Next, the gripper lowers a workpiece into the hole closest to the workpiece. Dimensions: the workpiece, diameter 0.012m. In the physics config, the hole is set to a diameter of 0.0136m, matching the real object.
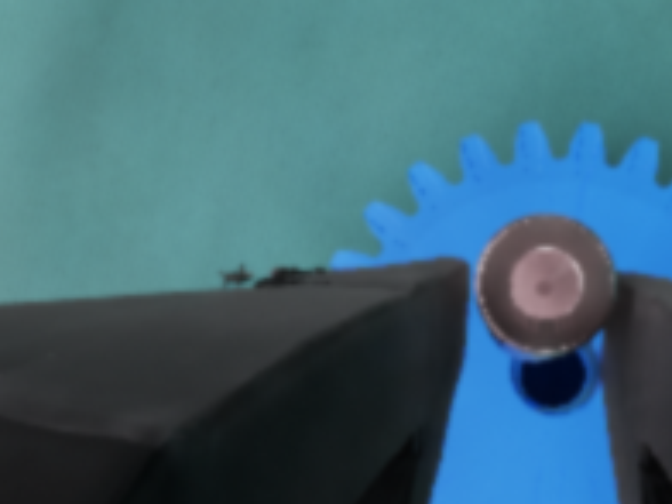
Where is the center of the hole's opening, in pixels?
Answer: [556, 369]
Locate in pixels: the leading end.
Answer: [532, 316]
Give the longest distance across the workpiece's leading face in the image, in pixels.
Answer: 91
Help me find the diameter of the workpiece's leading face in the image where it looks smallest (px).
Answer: 90
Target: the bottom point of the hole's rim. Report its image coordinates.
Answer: [557, 412]
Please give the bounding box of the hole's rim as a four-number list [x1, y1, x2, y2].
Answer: [514, 326, 599, 411]
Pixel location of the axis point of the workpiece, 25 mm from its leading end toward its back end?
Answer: [537, 303]
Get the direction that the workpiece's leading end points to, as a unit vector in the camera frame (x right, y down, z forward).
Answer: [0.04, 0.10, 0.99]
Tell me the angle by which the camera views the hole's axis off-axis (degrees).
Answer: 2
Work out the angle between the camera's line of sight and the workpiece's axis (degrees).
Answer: 3
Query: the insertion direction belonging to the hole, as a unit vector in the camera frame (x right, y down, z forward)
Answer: [0.07, 0.13, 0.99]
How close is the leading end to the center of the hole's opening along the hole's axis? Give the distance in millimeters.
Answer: Unclear from nearly end-on: probably 23 to 40 mm. A look from the side would help.
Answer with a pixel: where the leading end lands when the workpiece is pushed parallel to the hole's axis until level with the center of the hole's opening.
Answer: [533, 328]
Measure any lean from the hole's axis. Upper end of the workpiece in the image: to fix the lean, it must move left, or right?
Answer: left
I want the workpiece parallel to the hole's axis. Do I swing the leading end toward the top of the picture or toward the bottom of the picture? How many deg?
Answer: 1° down
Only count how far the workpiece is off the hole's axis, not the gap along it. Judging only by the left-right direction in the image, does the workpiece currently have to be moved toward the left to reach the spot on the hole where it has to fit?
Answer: No
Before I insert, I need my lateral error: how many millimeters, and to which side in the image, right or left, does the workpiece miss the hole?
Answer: 4 mm, left
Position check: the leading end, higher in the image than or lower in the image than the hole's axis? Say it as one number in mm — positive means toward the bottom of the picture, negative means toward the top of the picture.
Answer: -6
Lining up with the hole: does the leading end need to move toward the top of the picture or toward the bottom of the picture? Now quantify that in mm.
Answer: 6 mm down
